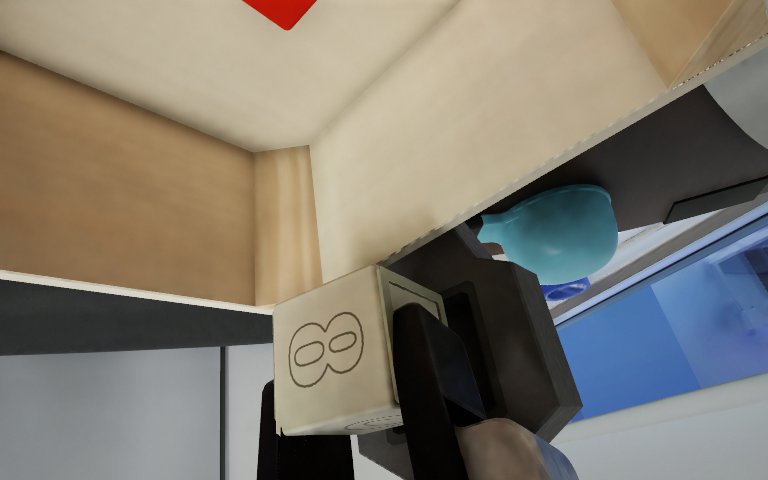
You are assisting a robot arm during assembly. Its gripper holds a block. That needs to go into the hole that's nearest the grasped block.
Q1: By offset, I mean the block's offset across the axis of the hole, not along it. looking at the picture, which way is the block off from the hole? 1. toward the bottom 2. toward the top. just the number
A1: 1

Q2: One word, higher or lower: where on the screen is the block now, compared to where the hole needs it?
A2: lower

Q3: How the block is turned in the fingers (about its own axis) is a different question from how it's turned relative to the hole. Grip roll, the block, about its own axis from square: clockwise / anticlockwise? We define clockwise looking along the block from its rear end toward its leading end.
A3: clockwise

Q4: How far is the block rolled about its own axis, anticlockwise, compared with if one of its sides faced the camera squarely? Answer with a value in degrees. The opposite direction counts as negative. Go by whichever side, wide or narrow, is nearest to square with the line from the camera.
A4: 25

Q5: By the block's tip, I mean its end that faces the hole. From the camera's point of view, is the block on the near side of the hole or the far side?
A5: The near side.

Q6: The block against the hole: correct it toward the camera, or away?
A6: away

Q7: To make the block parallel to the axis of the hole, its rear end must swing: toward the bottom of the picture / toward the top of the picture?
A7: down

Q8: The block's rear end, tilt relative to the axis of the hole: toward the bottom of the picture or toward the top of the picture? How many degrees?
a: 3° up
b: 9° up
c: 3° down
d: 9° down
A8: a

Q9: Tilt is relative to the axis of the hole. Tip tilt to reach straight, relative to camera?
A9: 7° toward the camera.

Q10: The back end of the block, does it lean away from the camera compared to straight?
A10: No

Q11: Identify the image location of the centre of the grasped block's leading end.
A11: [401, 364]

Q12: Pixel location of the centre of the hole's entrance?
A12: [429, 363]

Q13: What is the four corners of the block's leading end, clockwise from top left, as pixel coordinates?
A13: [347, 327], [442, 292], [469, 410], [359, 435]

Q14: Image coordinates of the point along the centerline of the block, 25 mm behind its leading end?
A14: [340, 350]

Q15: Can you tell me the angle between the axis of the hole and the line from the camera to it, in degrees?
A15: 35°

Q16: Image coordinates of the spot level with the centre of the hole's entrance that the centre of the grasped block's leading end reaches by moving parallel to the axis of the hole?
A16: [435, 367]

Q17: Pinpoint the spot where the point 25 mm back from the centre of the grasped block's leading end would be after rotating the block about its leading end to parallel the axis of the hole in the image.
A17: [328, 356]

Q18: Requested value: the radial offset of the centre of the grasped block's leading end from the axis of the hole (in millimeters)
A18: 2.3 mm
